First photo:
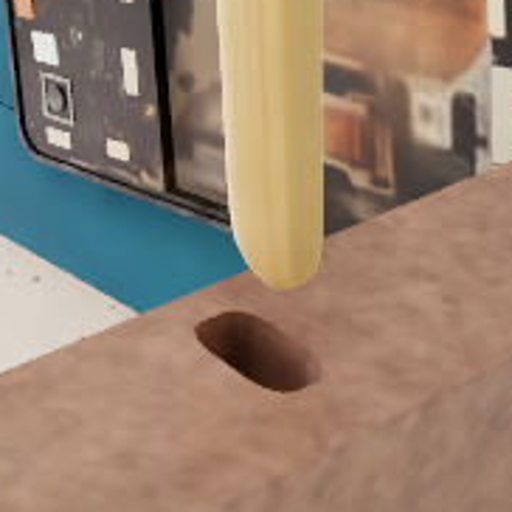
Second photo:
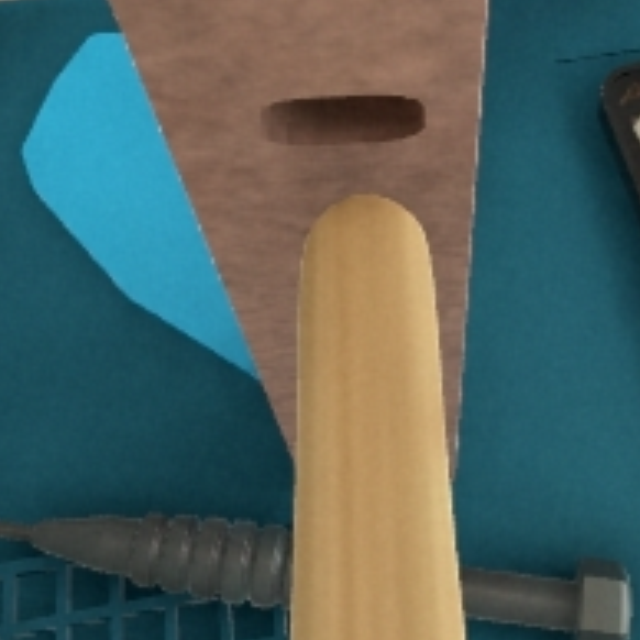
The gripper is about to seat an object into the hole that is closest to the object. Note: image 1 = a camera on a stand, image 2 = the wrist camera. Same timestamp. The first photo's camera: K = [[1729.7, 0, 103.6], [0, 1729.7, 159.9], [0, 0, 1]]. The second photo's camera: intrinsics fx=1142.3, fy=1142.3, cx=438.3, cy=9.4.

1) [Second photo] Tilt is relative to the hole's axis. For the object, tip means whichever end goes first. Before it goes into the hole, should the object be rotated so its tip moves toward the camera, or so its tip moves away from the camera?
It should be rotated so its tip moves toward the camera.
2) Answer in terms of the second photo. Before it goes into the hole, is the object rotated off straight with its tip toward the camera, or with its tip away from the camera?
It's rotated with its tip away from the camera.
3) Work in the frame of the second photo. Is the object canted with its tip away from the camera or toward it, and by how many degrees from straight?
Tip away from the camera, 8°
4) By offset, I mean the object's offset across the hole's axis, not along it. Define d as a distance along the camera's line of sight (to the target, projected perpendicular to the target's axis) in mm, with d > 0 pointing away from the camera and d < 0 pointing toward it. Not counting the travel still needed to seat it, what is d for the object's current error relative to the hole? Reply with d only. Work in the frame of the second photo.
3.0
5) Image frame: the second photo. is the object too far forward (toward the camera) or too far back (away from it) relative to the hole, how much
too far back, 3.0 mm
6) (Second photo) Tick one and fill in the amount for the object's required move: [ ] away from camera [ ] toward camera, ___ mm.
Toward camera, 3.0 mm
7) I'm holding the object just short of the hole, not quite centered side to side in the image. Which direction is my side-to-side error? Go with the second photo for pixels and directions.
Rightward.
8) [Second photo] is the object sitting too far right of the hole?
yes
